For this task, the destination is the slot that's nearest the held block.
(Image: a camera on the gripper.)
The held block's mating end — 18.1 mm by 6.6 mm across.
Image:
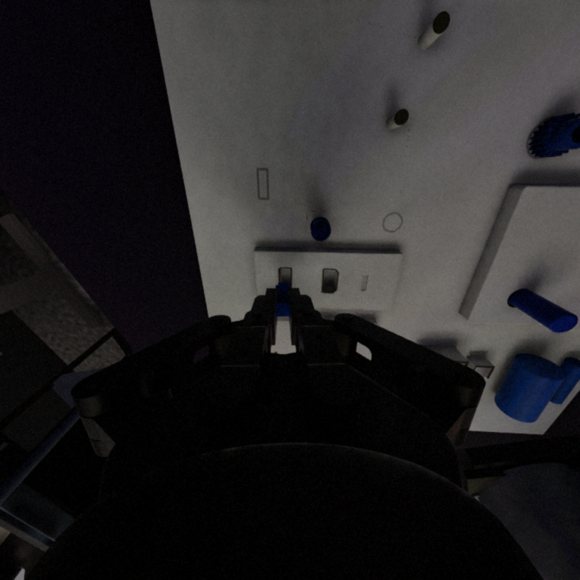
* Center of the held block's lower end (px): [283, 293]
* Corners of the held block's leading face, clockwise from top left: [277, 282], [286, 281], [288, 303], [279, 304]
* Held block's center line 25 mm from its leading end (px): [283, 309]
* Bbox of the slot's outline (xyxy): [279, 268, 290, 290]
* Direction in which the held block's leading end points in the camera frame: [-0.04, -0.39, 0.92]
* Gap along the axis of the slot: 23.8 mm
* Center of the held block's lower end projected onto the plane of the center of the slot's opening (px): [285, 280]

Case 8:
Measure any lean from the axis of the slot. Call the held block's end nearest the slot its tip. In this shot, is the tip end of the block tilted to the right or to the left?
It's tilted to the left.

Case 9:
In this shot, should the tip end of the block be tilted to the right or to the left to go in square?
It should be tilted to the right.

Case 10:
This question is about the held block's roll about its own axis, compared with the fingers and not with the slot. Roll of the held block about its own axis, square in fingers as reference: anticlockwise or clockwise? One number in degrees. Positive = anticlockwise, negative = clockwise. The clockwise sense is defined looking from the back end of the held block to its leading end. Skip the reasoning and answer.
3

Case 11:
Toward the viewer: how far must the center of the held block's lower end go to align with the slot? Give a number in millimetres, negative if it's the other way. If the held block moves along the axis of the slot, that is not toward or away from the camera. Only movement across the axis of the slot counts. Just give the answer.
0.1

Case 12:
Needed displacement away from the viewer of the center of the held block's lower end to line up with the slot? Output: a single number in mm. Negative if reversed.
-0.1

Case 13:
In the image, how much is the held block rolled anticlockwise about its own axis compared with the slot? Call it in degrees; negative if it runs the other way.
3
